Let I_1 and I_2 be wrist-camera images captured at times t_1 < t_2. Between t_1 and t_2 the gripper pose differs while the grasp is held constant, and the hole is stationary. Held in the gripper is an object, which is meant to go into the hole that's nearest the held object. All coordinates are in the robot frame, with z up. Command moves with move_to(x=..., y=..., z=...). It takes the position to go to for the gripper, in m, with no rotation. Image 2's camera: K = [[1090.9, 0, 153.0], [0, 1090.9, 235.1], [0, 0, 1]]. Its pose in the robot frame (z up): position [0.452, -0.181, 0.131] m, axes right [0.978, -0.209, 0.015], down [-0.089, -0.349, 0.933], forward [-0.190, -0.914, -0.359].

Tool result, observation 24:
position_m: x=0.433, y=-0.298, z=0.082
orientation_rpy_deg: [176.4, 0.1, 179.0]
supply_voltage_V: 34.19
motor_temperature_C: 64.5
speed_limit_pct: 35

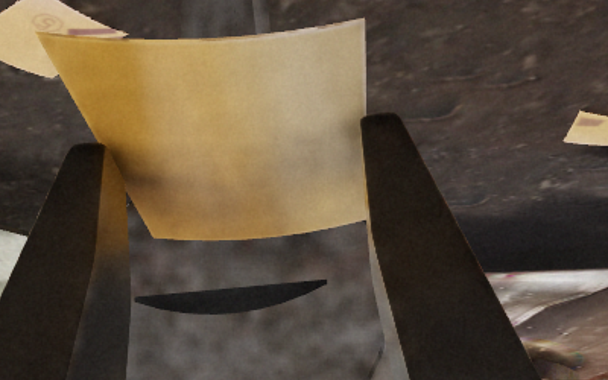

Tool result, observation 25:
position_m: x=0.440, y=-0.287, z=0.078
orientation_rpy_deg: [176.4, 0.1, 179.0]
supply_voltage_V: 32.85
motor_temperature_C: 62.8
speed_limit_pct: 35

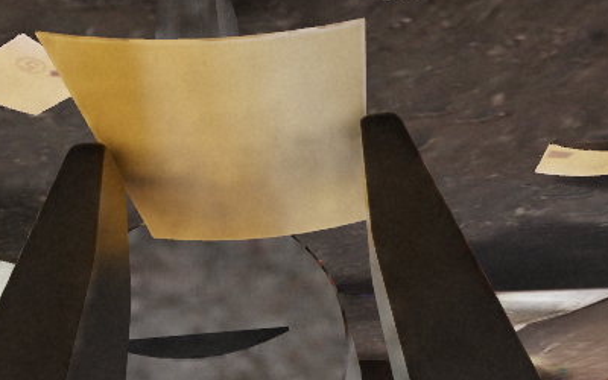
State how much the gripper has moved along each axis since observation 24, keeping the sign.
x=0.007, y=0.011, z=-0.004
